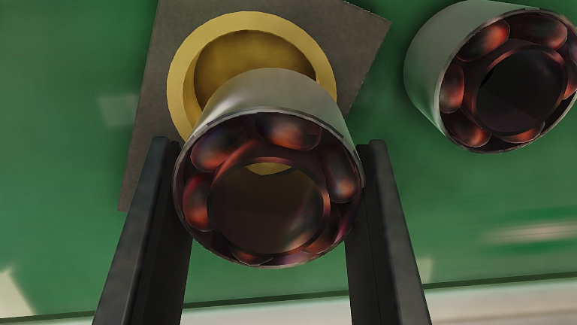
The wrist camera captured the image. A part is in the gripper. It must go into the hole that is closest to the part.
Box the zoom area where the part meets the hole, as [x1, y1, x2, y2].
[120, 0, 420, 300]
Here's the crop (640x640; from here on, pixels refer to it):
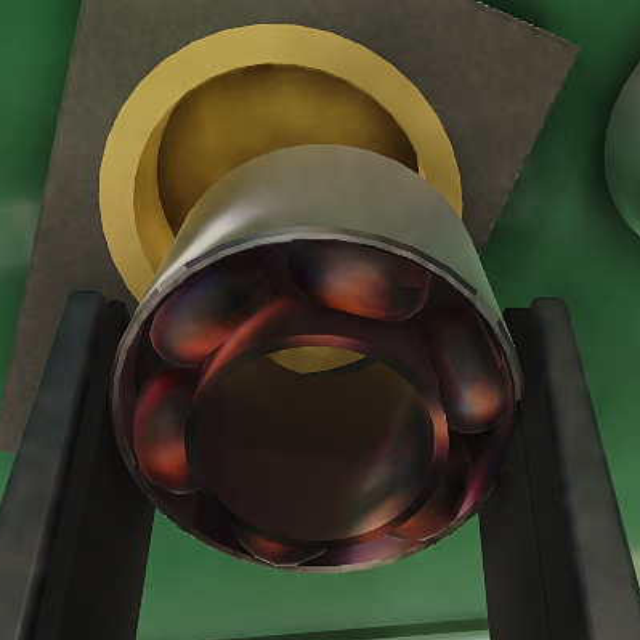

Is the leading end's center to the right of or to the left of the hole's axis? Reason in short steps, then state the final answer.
Leading end at (324, 298), hole at (282, 218)
Gap along the axis ≈ 14.4 mm
Pushed straight in, it lands at (326, 261)
Its miss has a component of 48.3 px to the right
Scale that way ≈ 6.27 px/mm
Offset = 48.3 / 6.27 = 7.7 mm
Answer: right

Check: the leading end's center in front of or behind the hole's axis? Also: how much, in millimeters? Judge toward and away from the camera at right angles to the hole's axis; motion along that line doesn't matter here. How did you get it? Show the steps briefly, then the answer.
Leading end at (324, 298), hole at (282, 218)
Gap along the axis ≈ 14.4 mm
Pushed straight in, it lands at (326, 261)
Its miss has a component of 37.4 px away from the viewer
Scale that way ≈ 5.9 px/mm
Offset = 37.4 / 5.9 = 6.3 mm
Answer: 6.3 mm behind

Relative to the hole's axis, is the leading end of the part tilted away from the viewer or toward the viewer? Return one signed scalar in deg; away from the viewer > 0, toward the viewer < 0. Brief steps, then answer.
If it were straight, the part would be seen about 25° from end-on
It's seen about 25° from end-on
Its tail end leans 25 - 25 = 0°
Answer: 0

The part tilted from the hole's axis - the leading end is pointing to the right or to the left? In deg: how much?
0 degrees

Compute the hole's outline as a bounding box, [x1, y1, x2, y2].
[134, 63, 428, 347]

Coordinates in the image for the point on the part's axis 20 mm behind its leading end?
(321, 367)

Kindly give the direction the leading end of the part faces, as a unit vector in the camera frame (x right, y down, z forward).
[-0.02, -0.48, 0.88]

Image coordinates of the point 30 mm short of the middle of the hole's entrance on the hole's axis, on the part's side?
(266, 297)

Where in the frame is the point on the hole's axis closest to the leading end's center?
(275, 251)

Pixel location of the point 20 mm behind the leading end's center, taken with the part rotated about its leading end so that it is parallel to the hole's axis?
(322, 366)
